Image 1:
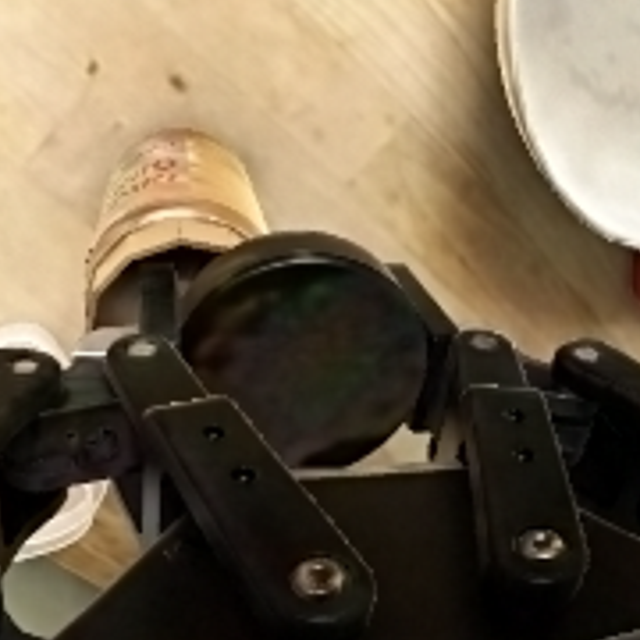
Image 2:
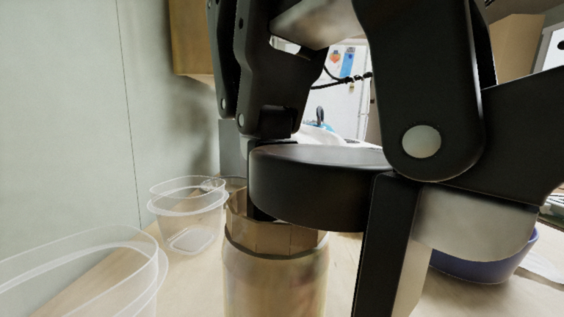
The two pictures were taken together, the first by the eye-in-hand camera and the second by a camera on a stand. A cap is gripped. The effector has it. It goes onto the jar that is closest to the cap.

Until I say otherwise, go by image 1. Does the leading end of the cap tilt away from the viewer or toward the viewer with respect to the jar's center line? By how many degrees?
0°

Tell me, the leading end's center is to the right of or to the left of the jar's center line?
right

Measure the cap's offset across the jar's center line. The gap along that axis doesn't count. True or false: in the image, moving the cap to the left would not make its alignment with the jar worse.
True

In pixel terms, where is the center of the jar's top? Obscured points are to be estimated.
[187, 333]

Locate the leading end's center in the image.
[291, 341]

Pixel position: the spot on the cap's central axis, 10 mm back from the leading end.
[299, 367]

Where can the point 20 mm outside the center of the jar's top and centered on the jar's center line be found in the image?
[191, 383]

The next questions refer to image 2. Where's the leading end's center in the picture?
[321, 194]

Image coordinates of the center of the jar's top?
[278, 198]

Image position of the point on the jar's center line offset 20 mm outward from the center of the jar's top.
[280, 151]

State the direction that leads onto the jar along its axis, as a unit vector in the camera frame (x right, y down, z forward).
[-0.03, 0.98, 0.20]

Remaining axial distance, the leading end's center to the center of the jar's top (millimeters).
8.2 mm

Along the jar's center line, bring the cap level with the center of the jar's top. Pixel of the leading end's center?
[319, 216]

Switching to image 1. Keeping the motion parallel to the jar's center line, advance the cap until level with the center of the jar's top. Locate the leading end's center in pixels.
[285, 322]
